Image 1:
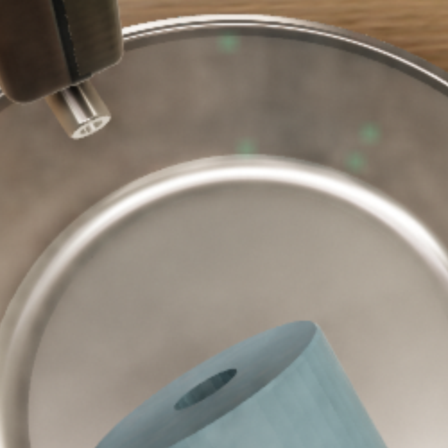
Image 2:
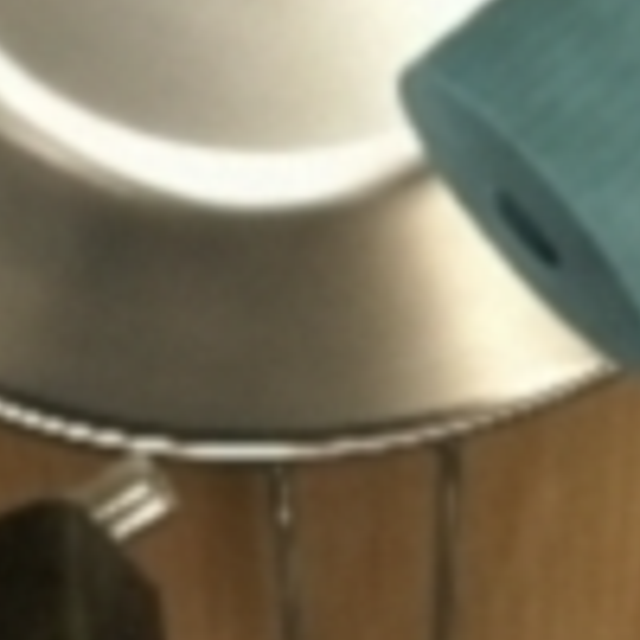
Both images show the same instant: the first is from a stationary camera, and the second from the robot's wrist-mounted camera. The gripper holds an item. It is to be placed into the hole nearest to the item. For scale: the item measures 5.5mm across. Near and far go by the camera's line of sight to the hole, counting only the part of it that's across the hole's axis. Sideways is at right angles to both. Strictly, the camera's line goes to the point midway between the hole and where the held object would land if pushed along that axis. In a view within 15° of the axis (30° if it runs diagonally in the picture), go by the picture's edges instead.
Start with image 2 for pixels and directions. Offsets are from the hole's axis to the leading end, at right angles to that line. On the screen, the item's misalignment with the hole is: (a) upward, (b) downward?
(a) upward
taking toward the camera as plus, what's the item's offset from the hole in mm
+2.9 mm
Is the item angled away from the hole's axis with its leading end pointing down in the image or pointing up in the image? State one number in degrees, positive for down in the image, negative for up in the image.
6
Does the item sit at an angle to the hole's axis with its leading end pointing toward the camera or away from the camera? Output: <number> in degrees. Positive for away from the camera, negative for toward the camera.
-7
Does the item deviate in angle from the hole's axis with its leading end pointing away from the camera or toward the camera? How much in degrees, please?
toward, 7 degrees
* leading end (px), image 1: (91, 127)
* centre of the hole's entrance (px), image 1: (205, 388)
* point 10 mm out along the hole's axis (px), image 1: (165, 320)
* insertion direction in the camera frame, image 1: [0.47, 0.87, 0.14]
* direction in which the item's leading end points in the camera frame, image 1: [0.54, 0.84, -0.01]
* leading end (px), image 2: (158, 481)
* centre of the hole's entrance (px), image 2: (523, 226)
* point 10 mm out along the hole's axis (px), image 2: (428, 307)
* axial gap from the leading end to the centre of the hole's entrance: 34.9 mm
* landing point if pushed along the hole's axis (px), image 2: (507, 195)
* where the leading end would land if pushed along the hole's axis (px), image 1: (233, 370)
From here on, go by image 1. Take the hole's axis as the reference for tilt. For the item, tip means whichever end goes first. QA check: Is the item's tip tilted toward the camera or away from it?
The tip is tilted 9° toward the camera.
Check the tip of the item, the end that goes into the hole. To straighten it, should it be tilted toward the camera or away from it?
Away from it
